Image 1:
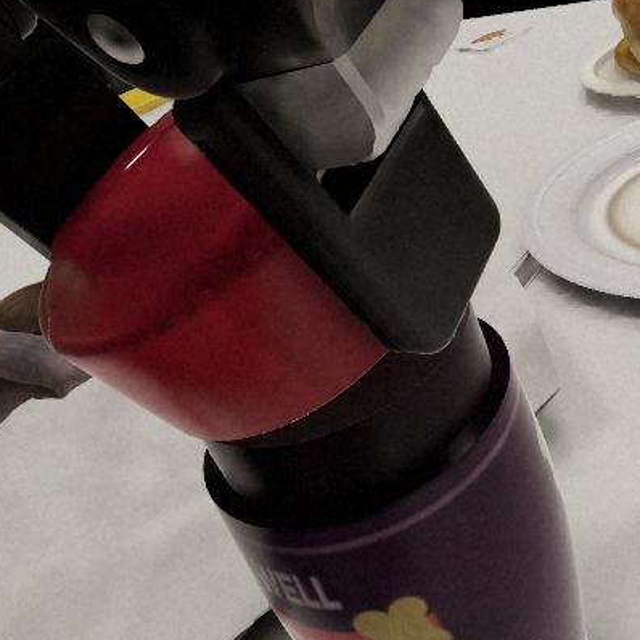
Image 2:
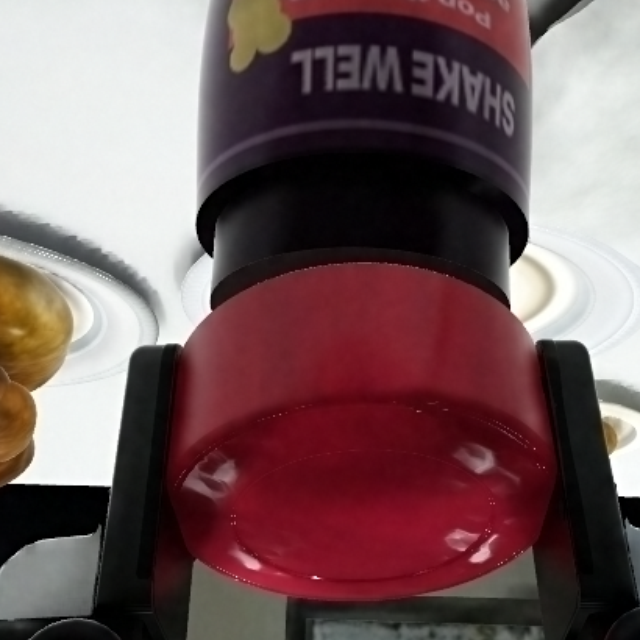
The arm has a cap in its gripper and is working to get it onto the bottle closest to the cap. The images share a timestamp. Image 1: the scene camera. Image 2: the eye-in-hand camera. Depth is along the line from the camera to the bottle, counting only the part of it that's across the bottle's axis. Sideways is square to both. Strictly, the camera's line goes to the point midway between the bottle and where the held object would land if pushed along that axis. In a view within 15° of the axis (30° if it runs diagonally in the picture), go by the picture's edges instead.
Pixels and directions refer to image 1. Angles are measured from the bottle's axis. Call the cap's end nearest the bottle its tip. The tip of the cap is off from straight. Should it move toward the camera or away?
toward
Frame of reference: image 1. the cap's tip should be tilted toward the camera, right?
yes
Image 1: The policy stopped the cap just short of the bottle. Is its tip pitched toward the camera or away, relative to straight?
Its tip is pitched away from the camera.
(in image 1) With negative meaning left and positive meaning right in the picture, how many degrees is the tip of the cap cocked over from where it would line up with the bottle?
18°
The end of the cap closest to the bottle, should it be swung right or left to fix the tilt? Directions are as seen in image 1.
It should be swung left.
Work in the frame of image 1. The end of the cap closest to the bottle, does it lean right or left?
It leans right.
